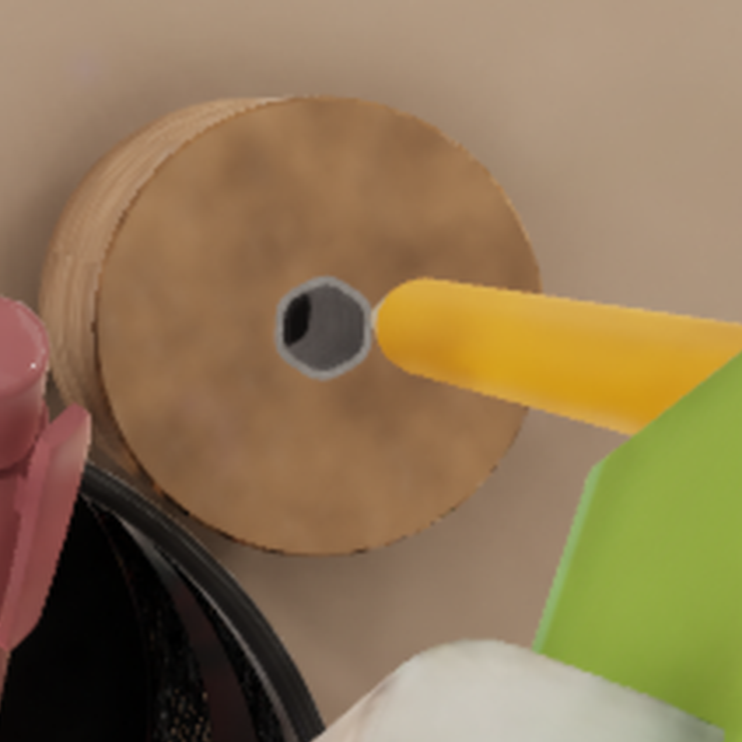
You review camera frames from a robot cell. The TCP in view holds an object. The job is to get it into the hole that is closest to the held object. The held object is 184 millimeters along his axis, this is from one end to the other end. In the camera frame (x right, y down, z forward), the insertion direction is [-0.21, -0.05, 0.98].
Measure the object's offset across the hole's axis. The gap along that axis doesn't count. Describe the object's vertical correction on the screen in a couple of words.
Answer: Move it down

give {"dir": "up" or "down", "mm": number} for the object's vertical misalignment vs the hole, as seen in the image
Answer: {"dir": "up", "mm": 3.2}

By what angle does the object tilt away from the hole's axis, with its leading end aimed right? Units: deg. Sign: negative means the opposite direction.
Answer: 1

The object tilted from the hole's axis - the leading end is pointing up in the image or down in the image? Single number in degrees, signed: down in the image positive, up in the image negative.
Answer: 1

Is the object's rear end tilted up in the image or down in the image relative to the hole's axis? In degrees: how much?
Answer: Up, 1°

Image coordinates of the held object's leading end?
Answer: (372, 316)

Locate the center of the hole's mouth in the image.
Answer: (323, 328)

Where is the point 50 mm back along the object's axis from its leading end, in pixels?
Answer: (526, 348)

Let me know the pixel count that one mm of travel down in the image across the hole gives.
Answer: 10.7

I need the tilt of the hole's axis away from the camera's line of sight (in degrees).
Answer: 12°

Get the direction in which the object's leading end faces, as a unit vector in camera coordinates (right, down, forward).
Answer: [-0.20, -0.04, 0.98]

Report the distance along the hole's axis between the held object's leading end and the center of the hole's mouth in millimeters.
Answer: Unclear from nearly end-on: about 10 to 41 mm. A side view would settle it.

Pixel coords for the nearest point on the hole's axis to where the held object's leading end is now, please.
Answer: (405, 353)

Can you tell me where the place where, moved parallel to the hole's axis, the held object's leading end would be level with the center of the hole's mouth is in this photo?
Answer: (294, 294)
